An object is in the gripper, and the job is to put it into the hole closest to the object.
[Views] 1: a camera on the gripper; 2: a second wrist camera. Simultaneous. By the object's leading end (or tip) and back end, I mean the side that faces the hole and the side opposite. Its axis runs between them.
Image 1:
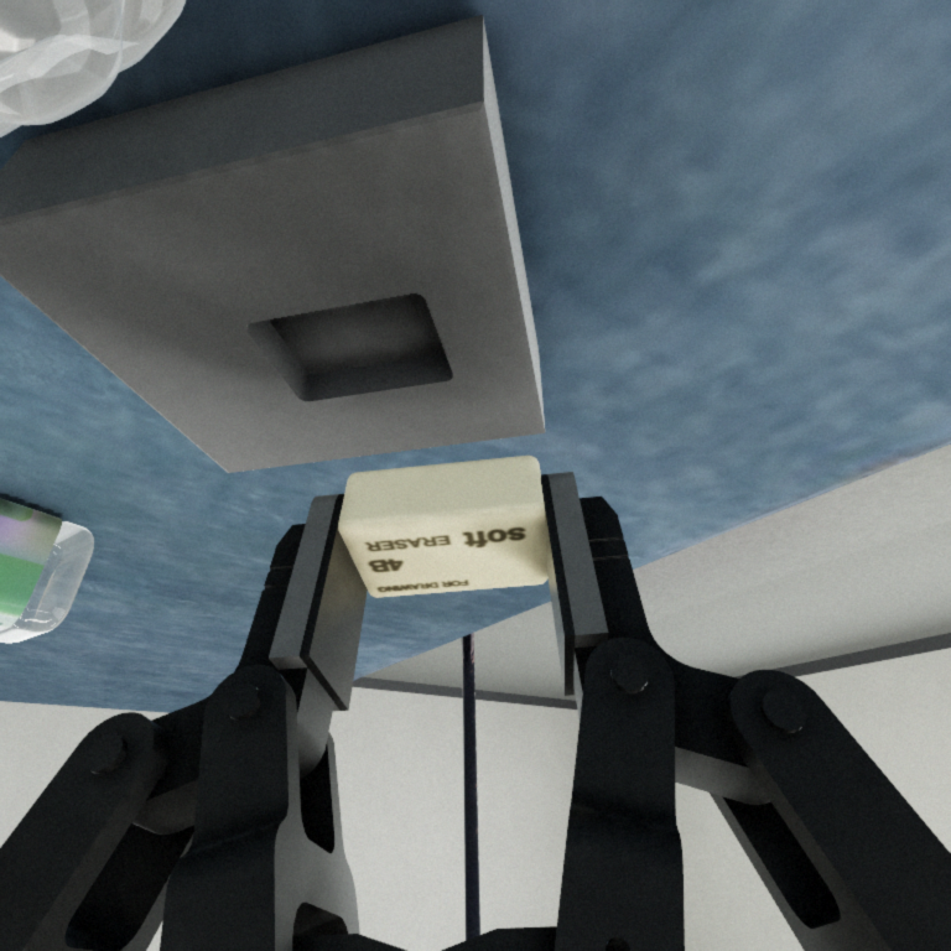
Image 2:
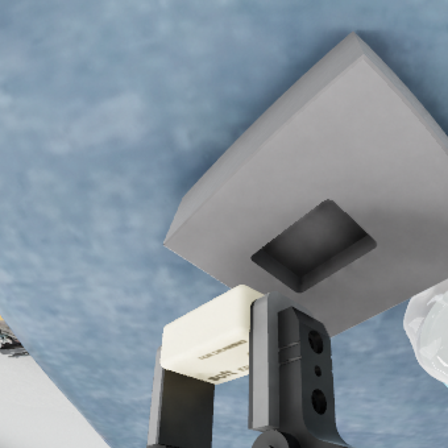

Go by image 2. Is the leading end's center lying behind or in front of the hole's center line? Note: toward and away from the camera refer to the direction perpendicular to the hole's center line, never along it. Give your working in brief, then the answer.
Image 2: leading end at [228, 318], hole at [312, 251]
Image 1: leading end at [450, 501], hole at [354, 354]
Let g be the gap along the axis, d the offset away from image 2's camera, and s the offset to the right in image 2
s ≈ -25.6 mm
In image 2 it looks 23.0 mm out along the axis: 0.67 g + 0.74 d + 0.09 s = 23.0
In image 1 it looks 27.4 mm out along the axis: 0.73 g - 0.63 d - 0.27 s = 27.4
Solving: g = 32.3 mm, d = 4.9 mm
Answer: behind

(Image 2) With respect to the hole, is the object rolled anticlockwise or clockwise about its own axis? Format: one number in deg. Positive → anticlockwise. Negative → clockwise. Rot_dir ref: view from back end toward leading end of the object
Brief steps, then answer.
Across its leading end, its midline runs from [197, 304] to [256, 330]
Matched to the hole, that would run from [195, 306] to [258, 329]
So it's rolled about 5° clockwise
Answer: -5

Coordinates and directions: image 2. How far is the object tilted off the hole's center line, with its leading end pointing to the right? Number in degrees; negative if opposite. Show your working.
Leading end at [228, 318]
10 mm back along its center line: [227, 346]
If it were straight, that would be at [223, 343]
The difference has a component of 4.3 px to the right
At about 3.16 px/mm, that's 4.3 / 3.16 = 1.4 mm
Its back end leans asin(1.4 / 10) = 8° that way, so its leading end points to the left
Answer: -8

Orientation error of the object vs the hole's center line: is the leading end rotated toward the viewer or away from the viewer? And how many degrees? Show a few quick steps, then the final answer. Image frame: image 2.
Leading end at [228, 318]
10 mm back along its center line: [227, 346]
If it were straight, that would be at [223, 343]
The difference has a component of 3.2 px away from the viewer
At about 1.77 px/mm, that's 3.2 / 1.77 = 1.8 mm
Its back end leans asin(1.8 / 10) = 10° that way, so its leading end points toward the viewer
Answer: 10 degrees toward

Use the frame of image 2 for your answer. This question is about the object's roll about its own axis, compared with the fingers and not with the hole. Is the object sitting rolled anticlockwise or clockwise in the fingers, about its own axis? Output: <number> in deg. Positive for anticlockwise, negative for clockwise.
0

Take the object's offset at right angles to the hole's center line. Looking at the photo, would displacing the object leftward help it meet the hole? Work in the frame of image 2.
No

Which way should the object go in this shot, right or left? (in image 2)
It should go right.
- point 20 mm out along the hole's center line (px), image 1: [343, 422]
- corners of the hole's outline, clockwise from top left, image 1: [241, 324], [422, 291], [455, 379], [302, 402]
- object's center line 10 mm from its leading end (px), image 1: [449, 536]
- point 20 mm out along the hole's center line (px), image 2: [310, 291]
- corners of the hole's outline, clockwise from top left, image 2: [248, 258], [328, 197], [379, 245], [299, 294]
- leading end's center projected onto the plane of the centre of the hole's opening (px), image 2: [243, 251]
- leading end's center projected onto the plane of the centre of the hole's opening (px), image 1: [453, 389]

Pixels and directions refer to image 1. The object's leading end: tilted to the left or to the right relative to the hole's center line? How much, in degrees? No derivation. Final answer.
1 degree right

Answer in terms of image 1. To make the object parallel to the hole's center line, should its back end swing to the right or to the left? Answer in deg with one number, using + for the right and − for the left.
1
